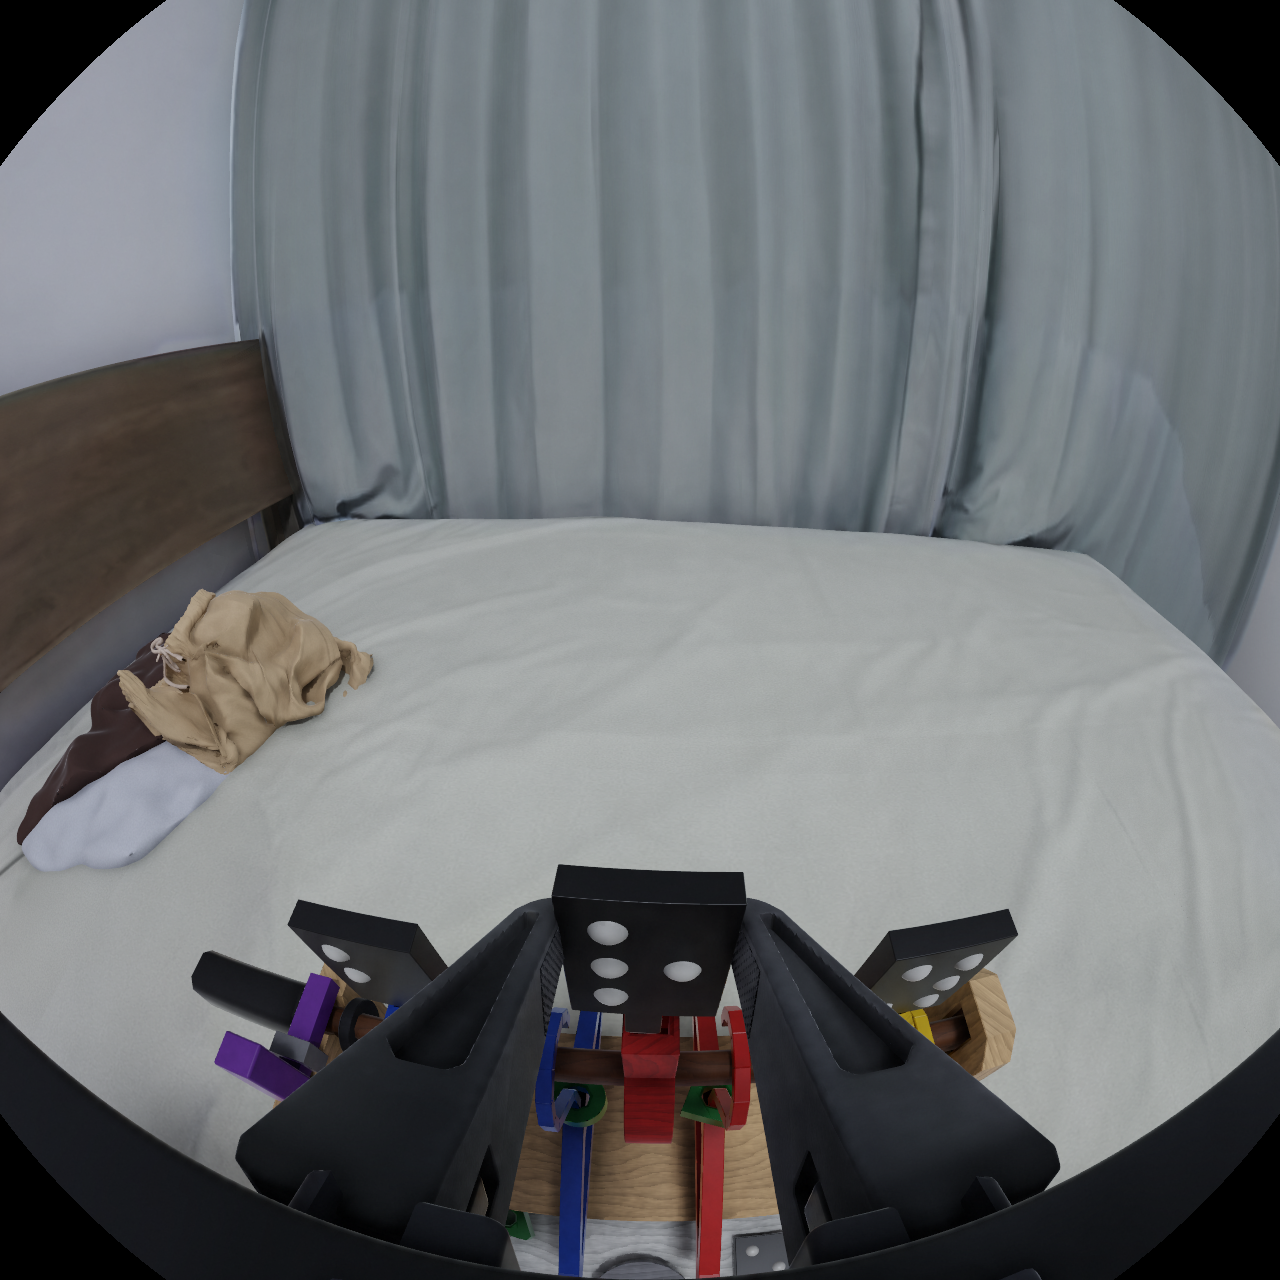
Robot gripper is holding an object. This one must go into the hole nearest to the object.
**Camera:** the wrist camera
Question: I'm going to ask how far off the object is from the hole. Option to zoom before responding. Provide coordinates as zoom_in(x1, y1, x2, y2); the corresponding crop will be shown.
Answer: zoom_in(590, 960, 710, 1080)
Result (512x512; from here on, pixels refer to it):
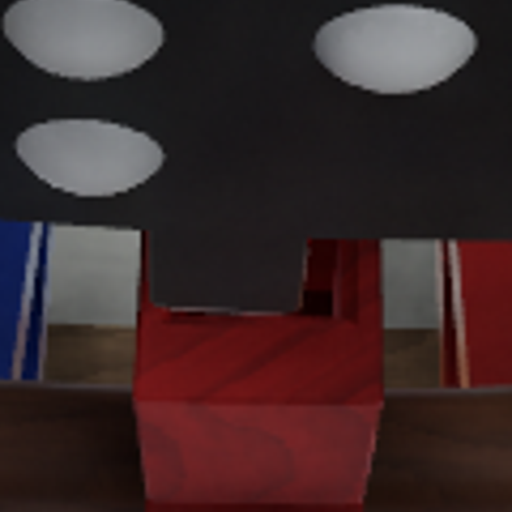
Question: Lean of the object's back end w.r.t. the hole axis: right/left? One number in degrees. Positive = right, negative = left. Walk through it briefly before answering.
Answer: Leading end at (226, 289)
30 mm back along its center line: (239, 37)
If it were straight, that would be at (223, 78)
The difference has a component of 14.9 px right
At about 22.66 px/mm, that's 14.9 / 22.66 = 0.7 mm
Its back end leans asin(0.7 / 30) = 1° that way, so its leading end points left
=> 1
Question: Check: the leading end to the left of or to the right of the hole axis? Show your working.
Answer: Leading end at (226, 289), hole at (260, 264)
Gap along the axis ≈ 7.9 mm
Pushed straight in, it lands at (226, 331)
Its miss has a component of 33.5 px left
Scale that way ≈ 17.53 px/mm
Offset = 33.5 / 17.53 = 1.9 mm
=> left
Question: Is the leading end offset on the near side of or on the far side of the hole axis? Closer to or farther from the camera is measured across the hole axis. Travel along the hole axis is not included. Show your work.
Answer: Leading end at (226, 289), hole at (260, 264)
Gap along the axis ≈ 7.9 mm
Pushed straight in, it lands at (226, 331)
Its miss has a component of 66.9 px to the near side
Scale that way ≈ 15.22 px/mm
Offset = 66.9 / 15.22 = 4.4 mm
=> near side
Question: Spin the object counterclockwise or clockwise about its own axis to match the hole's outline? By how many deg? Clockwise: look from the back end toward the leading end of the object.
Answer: 1° counterclockwise
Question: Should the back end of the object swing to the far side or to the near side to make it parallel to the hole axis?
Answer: near side
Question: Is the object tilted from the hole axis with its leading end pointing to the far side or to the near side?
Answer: near side
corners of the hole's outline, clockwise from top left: (175, 210), (348, 212), (348, 318), (171, 316)
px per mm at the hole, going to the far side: 15.1
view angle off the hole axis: 20°
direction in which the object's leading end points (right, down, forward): [-0.01, 0.90, 0.44]
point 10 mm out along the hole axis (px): (262, 206)
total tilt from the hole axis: 4°
